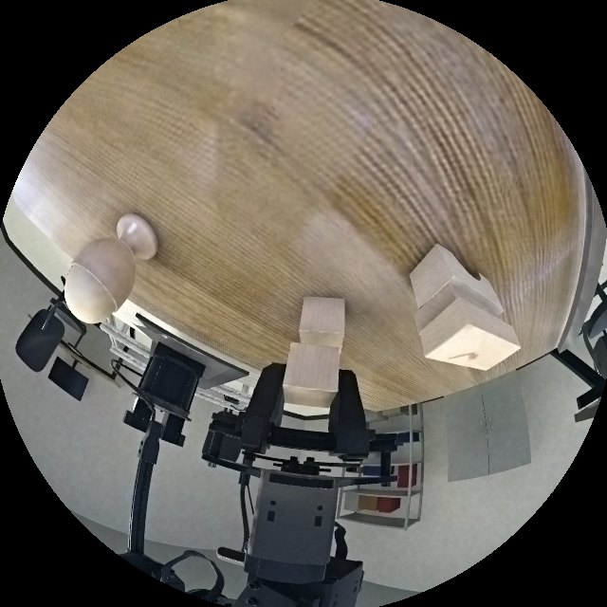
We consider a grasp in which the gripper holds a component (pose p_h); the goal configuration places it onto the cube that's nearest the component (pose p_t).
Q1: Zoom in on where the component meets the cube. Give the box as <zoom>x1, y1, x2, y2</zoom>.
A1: <zoom>250, 270, 370, 390</zoom>
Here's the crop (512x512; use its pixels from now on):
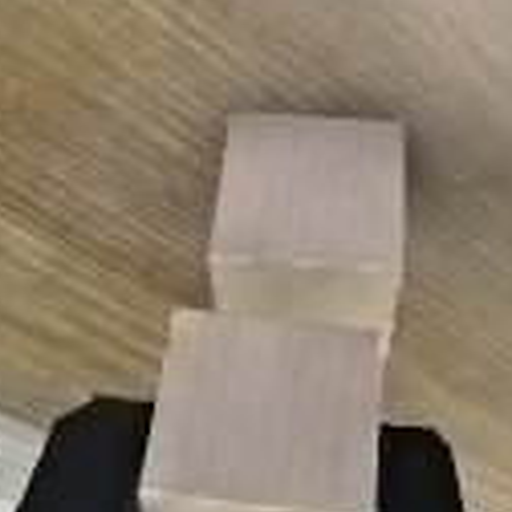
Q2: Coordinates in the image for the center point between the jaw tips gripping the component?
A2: (262, 434)
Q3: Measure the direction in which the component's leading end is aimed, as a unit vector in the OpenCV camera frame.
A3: [0.12, -0.70, 0.71]
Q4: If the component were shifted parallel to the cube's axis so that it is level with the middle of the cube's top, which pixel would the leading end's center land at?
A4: (278, 293)
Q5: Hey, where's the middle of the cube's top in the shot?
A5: (304, 312)
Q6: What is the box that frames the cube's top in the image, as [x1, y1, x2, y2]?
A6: [207, 255, 405, 360]
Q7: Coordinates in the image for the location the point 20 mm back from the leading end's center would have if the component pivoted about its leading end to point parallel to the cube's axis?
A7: (254, 493)
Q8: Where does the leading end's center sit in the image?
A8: (269, 369)
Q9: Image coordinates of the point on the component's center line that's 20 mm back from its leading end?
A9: (255, 489)
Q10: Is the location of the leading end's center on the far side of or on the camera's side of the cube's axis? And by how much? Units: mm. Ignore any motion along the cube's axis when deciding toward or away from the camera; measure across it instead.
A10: Camera's side, 5 mm
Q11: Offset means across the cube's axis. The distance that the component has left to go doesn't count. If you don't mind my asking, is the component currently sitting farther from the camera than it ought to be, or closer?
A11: closer
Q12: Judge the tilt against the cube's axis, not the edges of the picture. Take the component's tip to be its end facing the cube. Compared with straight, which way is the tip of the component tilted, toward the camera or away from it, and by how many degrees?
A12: Away from the camera, 5°
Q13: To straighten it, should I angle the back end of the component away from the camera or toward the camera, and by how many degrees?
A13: Away from the camera, 5 degrees
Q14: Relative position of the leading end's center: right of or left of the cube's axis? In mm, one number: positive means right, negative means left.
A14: -5
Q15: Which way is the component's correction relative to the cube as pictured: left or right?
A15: Right
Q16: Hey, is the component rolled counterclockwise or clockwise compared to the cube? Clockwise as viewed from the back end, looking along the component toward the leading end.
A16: Clockwise
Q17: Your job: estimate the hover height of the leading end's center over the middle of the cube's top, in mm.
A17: 14 mm
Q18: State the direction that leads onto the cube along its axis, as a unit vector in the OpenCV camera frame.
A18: [0.13, -0.76, 0.64]
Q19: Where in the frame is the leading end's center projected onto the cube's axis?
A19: (297, 387)
